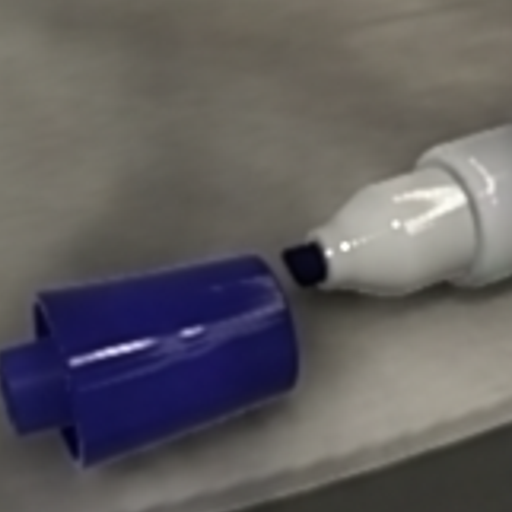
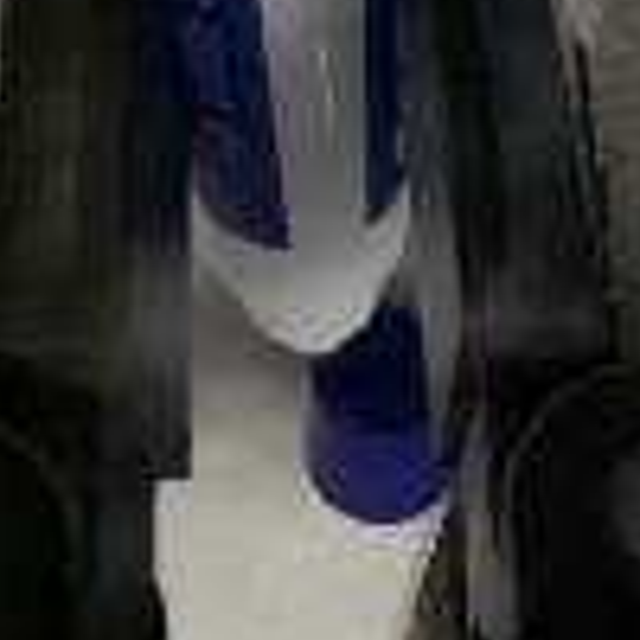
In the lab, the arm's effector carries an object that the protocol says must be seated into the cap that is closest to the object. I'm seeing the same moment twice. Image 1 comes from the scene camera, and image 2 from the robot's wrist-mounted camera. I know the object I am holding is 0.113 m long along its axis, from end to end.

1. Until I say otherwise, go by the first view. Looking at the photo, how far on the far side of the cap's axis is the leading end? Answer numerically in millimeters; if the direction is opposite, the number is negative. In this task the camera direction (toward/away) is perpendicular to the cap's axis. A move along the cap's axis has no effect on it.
4.0

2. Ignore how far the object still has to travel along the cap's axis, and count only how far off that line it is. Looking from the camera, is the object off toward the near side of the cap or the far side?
Far side

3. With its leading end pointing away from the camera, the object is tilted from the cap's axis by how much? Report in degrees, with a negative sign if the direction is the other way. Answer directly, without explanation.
0.0

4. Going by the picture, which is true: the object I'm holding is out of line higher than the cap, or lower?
higher

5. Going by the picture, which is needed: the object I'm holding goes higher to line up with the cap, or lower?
lower
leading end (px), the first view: (282, 268)
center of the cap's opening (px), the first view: (268, 323)
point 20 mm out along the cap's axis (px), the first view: (430, 272)
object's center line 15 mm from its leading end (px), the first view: (399, 232)
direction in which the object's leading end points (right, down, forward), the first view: [-0.96, 0.22, -0.17]
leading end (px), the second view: (319, 353)
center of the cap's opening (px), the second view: (383, 367)
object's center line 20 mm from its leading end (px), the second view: (310, 253)
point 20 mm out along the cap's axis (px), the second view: (386, 271)
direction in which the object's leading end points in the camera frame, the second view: [0.06, 0.54, 0.84]
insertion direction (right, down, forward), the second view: [0.05, 0.55, 0.83]
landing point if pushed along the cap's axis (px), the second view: (320, 372)
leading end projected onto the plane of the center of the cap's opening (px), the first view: (243, 279)

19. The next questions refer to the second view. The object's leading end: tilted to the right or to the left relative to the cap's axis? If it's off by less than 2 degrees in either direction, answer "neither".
neither
